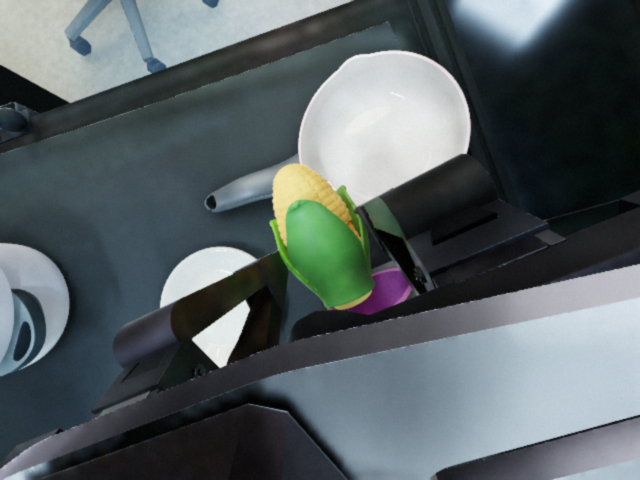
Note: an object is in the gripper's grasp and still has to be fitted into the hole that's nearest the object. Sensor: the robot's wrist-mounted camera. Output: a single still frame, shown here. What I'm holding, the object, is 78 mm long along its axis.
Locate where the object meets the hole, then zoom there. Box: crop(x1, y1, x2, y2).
crop(200, 80, 530, 410)
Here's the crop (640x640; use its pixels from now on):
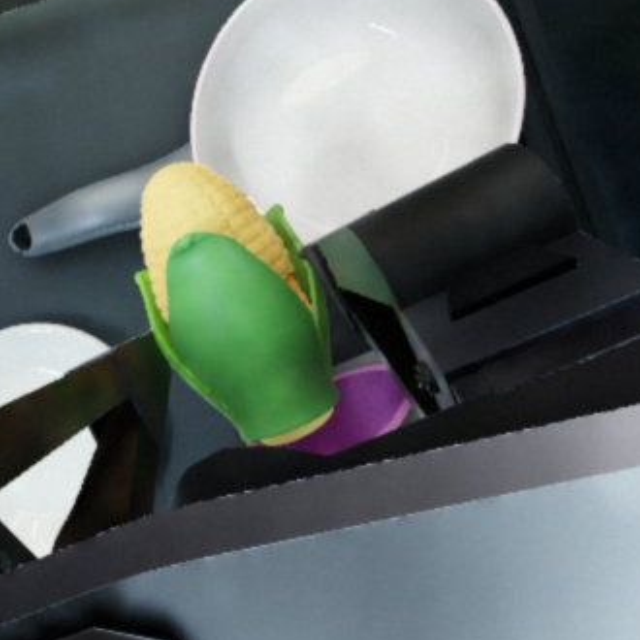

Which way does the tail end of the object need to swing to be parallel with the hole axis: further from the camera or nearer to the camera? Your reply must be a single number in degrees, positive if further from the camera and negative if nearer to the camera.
-4
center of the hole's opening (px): [330, 413]
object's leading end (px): [297, 423]
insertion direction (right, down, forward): [0.45, 0.88, 0.18]
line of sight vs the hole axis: 65°
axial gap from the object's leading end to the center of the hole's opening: 3.0 mm
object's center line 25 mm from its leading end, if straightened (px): [257, 345]
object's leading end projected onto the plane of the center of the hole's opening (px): [301, 432]
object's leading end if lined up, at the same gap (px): [326, 404]
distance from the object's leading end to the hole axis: 10.2 mm
